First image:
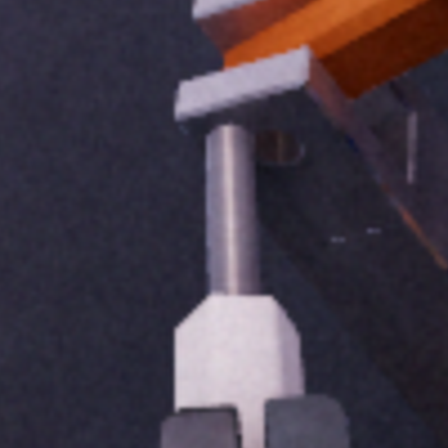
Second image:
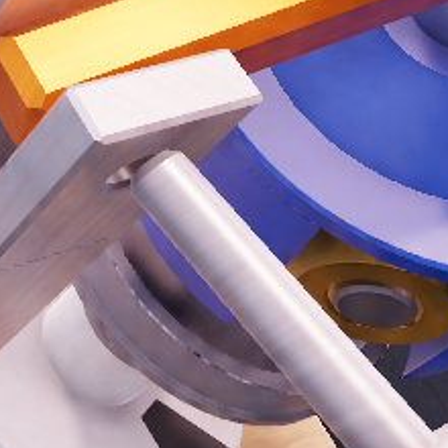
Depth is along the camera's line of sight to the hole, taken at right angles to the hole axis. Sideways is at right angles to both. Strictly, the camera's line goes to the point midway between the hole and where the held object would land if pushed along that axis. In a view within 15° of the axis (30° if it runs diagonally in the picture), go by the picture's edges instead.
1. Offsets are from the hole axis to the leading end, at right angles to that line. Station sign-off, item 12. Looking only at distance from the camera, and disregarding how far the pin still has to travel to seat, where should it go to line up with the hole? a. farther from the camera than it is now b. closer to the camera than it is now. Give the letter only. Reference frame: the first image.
a

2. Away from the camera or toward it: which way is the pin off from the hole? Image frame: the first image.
toward

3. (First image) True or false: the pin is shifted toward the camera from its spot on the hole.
True

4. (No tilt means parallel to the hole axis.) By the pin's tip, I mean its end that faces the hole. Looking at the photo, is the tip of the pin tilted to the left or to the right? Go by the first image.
To the left.

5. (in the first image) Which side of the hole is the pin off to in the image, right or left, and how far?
Left, 6 mm

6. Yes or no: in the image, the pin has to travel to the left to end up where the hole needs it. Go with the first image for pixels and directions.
No

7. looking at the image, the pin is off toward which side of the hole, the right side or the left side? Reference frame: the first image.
the left side

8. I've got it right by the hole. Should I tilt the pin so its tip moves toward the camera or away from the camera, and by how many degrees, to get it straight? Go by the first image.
Tip toward the camera, 8°

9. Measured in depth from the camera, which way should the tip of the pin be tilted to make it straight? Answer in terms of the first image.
Toward the camera

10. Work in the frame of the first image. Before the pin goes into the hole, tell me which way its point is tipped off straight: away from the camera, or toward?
Away
